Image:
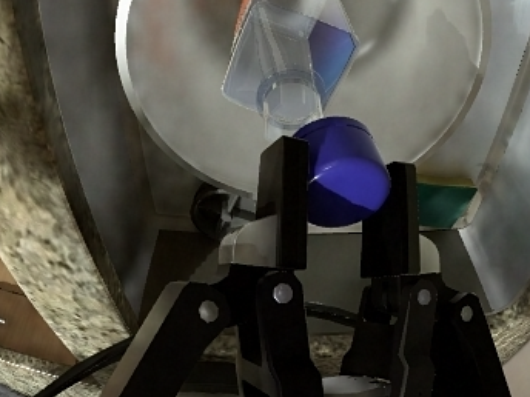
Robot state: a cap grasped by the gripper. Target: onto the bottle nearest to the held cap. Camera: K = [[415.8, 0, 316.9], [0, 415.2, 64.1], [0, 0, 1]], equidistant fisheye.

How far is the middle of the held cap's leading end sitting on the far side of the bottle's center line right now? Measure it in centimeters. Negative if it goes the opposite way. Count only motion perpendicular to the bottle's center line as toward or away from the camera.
-0.95
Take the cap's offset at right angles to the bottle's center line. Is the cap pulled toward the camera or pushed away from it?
pulled
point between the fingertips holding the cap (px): (336, 157)
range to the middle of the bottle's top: 17.1 cm
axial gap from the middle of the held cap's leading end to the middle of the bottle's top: 2.98 cm
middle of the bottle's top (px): (293, 127)
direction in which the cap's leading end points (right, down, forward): [-0.20, -0.49, 0.85]
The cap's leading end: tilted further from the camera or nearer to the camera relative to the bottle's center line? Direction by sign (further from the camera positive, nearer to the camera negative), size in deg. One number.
-3
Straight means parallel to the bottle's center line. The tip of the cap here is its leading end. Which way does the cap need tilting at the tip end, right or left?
Right
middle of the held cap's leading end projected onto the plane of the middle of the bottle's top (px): (320, 105)
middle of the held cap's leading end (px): (329, 153)
